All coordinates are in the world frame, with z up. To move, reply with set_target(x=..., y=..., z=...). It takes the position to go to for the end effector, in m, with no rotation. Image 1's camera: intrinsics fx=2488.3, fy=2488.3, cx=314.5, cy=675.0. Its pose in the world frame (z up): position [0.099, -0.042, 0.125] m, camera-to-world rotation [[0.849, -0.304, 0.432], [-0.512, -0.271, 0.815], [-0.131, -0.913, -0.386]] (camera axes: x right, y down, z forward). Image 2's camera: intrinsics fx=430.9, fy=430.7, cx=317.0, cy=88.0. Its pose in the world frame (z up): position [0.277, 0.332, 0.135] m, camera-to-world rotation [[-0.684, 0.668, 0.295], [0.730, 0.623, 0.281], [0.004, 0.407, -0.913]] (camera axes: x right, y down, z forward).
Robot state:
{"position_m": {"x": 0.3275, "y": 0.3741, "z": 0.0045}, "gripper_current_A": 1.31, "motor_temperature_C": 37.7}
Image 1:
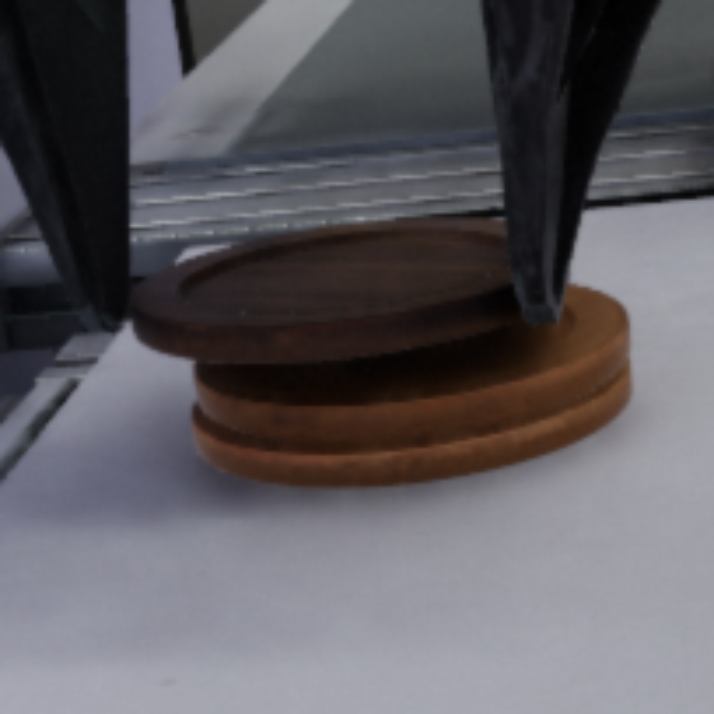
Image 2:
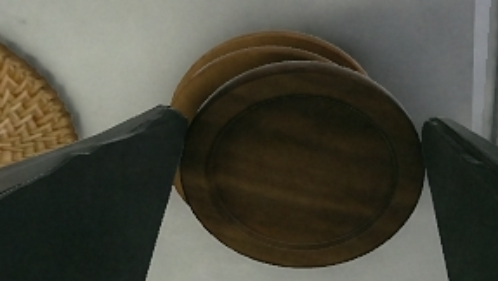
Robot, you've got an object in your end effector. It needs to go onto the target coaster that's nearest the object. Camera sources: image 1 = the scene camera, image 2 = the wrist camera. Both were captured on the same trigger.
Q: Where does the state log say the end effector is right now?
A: {"x": 0.3275, "y": 0.3741, "z": 0.0045}
